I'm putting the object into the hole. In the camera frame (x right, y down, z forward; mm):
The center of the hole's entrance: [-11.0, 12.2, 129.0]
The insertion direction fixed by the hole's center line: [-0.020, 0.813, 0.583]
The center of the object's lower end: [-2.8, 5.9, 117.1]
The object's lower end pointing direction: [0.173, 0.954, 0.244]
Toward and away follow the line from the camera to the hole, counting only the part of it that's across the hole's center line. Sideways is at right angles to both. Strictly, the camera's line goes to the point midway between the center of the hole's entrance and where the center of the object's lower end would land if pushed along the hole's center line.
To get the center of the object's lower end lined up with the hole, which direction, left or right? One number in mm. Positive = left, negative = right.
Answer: +7.7

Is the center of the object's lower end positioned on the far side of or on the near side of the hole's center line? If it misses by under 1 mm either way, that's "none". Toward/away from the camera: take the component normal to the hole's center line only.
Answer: Near side

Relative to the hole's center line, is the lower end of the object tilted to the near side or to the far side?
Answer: Near side

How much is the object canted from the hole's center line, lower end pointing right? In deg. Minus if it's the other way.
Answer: +10
